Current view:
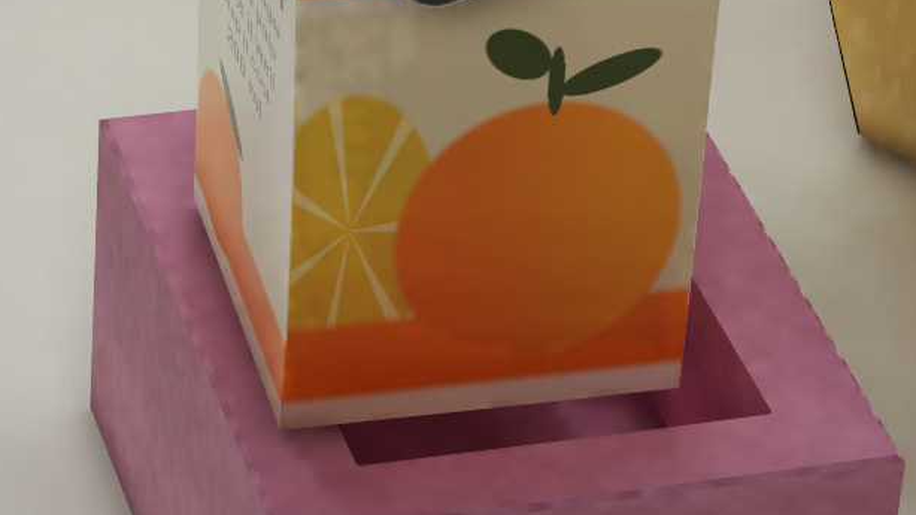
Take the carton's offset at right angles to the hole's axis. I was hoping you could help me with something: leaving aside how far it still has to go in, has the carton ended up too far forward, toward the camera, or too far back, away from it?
back

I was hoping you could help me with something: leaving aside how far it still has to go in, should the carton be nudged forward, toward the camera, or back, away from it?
forward

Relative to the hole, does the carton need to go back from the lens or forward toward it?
Forward toward the lens, 2.0 mm.

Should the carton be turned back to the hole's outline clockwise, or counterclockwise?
counterclockwise

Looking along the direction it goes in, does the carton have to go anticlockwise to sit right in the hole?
Yes

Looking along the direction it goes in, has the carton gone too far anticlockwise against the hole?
No

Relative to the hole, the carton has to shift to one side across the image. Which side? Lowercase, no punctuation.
right

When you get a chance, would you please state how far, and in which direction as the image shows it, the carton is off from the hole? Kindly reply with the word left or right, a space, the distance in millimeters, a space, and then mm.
left 7.1 mm

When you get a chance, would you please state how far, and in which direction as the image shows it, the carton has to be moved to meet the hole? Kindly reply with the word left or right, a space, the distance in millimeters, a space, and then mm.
right 7.1 mm

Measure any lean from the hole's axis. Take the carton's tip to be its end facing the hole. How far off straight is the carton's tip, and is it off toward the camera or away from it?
2°, away from the camera
